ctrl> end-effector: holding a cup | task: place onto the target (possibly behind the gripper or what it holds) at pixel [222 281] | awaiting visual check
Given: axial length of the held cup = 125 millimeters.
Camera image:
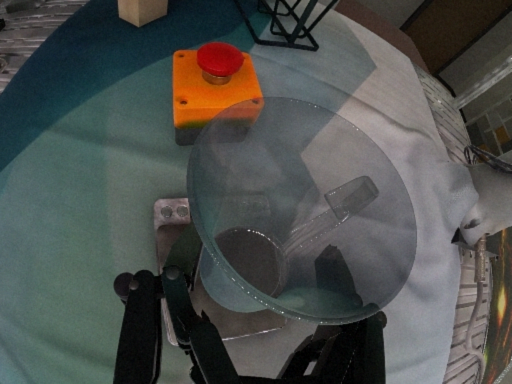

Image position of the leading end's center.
(244, 268)
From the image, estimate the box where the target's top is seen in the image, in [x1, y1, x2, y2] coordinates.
[155, 216, 287, 346]
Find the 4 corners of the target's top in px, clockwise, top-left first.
(155, 224), (270, 216), (287, 326), (170, 346)
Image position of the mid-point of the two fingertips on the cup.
(267, 228)
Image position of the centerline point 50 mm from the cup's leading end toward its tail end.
(262, 250)
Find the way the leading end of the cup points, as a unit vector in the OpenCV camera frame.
[-0.26, 0.51, 0.82]
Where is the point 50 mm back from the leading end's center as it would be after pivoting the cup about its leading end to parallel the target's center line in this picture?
(264, 268)
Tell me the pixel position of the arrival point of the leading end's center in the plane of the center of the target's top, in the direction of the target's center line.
(241, 268)
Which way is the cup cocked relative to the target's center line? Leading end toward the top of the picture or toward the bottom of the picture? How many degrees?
down, 13°
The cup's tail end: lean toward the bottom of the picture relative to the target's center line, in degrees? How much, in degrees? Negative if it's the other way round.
-13
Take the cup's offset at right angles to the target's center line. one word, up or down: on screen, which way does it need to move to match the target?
down
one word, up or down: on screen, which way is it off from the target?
up
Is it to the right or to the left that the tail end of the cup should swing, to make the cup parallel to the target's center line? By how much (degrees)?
right, 1°
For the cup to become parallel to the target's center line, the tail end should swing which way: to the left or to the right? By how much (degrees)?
right, 1°
